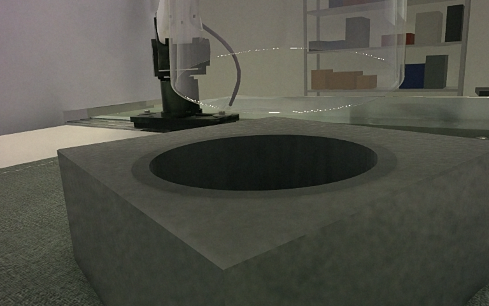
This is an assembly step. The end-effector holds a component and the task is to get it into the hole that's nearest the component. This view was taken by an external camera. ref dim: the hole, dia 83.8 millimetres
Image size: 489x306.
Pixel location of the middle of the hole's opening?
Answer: x=261, y=154
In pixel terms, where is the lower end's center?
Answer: x=283, y=73
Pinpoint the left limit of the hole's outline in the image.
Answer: x=154, y=157
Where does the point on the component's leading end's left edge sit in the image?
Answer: x=173, y=77
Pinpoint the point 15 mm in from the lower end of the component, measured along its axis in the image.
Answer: x=283, y=31
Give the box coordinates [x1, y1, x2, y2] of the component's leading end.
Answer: [171, 48, 404, 115]
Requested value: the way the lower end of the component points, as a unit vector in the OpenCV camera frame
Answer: [0.05, 0.88, 0.46]
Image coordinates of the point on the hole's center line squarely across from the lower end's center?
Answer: x=258, y=74
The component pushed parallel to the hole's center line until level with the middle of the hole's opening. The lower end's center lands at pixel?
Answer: x=285, y=151
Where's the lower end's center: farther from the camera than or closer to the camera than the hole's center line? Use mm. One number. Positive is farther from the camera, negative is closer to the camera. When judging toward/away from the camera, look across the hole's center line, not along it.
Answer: +3.5
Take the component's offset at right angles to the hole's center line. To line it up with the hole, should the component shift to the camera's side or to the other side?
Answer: the camera's side
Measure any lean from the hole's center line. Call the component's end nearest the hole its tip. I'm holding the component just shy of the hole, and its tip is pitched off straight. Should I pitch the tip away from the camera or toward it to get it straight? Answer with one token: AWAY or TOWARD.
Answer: TOWARD
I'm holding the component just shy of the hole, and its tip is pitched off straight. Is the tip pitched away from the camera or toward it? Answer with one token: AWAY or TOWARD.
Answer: AWAY
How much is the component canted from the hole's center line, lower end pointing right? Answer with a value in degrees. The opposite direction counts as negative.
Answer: -0.5
